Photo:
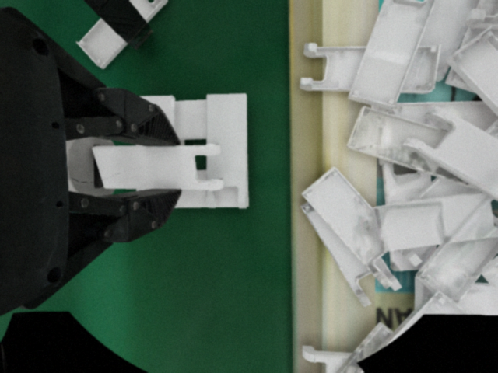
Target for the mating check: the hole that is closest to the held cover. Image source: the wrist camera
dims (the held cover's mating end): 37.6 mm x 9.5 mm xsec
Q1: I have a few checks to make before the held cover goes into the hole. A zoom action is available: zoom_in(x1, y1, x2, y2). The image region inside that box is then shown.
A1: zoom_in(80, 60, 270, 250)
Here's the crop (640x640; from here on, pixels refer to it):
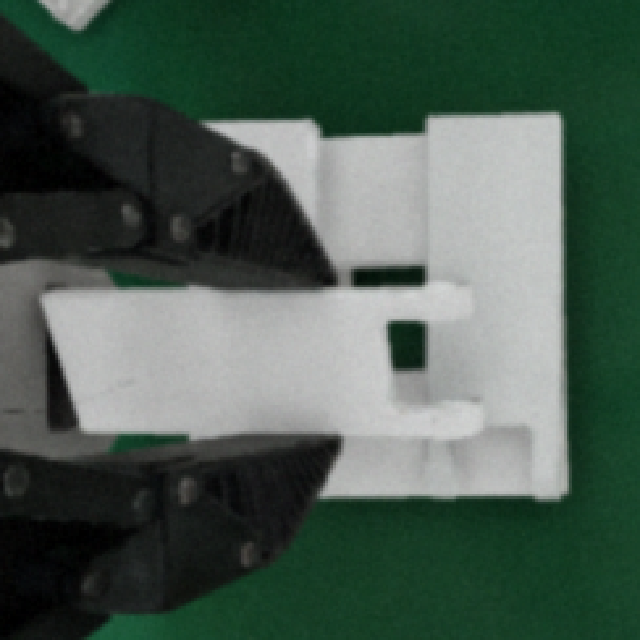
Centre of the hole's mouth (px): [61, 358]
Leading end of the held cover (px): [71, 361]
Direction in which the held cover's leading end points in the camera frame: [-0.99, -0.02, 0.12]
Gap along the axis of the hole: 2.7 mm
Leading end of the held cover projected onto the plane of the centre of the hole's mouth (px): [61, 361]
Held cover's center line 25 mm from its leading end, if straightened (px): [162, 362]
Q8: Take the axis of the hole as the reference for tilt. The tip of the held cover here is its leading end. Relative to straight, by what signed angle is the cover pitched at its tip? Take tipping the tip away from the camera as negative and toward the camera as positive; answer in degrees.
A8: -2°
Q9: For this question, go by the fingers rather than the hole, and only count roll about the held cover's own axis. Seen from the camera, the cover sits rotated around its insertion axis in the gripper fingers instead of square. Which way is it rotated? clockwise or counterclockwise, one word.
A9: counterclockwise
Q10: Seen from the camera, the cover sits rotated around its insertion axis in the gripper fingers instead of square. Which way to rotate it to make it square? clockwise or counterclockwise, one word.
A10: clockwise
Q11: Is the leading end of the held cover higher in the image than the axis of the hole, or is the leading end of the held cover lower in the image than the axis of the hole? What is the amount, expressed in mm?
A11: 0.9 mm lower
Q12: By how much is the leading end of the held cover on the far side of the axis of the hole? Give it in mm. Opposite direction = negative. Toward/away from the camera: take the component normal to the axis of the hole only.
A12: -0.2
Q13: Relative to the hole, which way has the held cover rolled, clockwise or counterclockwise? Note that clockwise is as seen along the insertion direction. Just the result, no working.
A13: Counterclockwise
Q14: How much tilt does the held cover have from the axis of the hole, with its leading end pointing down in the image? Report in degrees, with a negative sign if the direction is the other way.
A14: 0
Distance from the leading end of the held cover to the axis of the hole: 0.9 mm
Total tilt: 2°
